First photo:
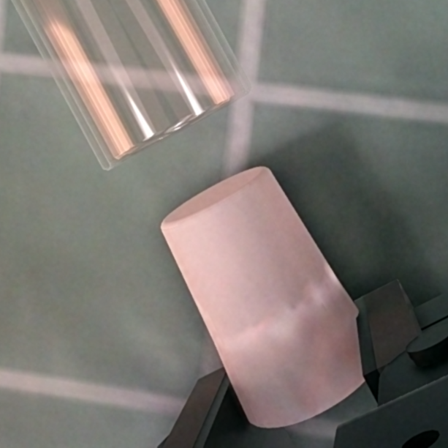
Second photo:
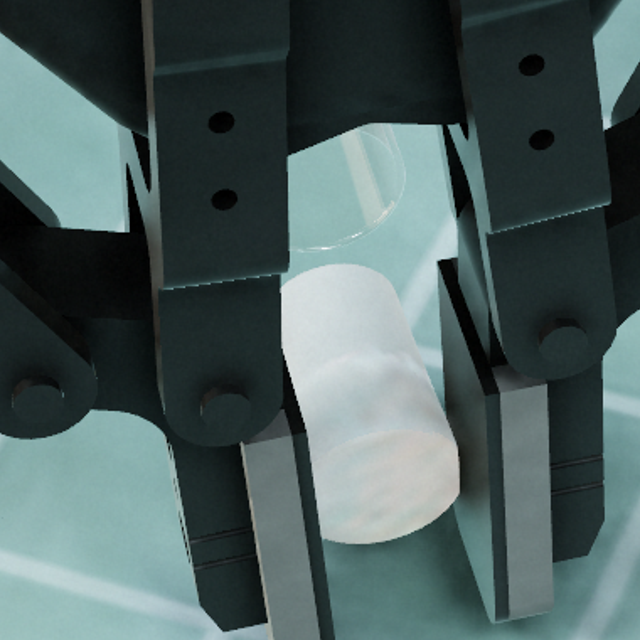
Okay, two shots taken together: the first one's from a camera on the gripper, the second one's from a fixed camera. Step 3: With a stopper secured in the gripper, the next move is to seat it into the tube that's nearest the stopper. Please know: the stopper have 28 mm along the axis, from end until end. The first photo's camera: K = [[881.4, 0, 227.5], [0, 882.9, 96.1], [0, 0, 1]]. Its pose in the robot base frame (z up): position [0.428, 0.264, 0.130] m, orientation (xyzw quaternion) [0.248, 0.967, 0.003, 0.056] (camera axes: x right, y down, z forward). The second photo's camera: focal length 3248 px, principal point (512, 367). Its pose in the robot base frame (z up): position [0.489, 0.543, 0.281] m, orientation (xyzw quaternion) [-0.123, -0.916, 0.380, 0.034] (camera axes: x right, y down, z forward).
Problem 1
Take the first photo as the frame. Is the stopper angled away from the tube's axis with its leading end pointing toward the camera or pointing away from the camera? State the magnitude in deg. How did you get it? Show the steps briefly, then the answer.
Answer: If it were straight, the stopper would be seen about 94° from end-on
It's seen about 98° from end-on
Its tail end leans 98 - 94 = 4° away from the camera, so its leading end points toward the camera
So: 4° toward
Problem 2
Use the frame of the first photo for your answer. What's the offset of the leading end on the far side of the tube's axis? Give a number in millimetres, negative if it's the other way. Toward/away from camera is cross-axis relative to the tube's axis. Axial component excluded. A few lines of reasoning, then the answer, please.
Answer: The first photo: leading end at (212, 194), tube at (179, 130)
The second photo: leading end at (329, 308), tube at (323, 189)
Let g be the gap along the axis, d the offset away from the first photo's camera, and s the offset to the right in the first photo
s ≈ -0.1 mm
In the first photo it looks 9.3 mm out along the axis: 1.0 g + 0.02 d = 9.3
In the second photo it looks 13.4 mm out along the axis: 0.68 g + 0.69 d + 0.25 s = 13.4
Solving: g = 9.1 mm, d = 10.5 mm
So: 10.5
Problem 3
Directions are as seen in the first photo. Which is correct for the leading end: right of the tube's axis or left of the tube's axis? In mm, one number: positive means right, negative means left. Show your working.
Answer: Leading end at (212, 194), tube at (179, 130)
Gap along the axis ≈ 9.1 mm
Pushed straight in, it lands at (178, 131)
Its miss has a component of 1.1 px left
Scale that way ≈ 8.16 px/mm
Offset = 1.1 / 8.16 = 0.1 mm
So: -0.1
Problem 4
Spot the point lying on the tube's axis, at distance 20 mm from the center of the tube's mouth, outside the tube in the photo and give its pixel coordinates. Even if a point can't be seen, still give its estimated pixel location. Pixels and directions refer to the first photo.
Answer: (261, 280)
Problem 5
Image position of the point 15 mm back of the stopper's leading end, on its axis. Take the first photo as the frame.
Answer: (267, 295)
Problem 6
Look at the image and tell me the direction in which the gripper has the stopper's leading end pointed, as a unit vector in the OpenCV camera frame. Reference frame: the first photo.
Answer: [-0.47, -0.88, -0.05]
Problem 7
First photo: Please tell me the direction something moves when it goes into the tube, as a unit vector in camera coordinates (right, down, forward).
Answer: [-0.48, -0.88, 0.02]
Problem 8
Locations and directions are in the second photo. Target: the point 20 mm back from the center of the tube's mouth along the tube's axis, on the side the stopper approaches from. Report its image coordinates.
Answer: (360, 304)
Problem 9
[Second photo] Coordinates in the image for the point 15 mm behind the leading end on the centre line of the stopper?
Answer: (356, 403)
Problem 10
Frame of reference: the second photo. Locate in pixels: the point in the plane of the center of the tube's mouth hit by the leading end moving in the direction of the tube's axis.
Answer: (313, 256)
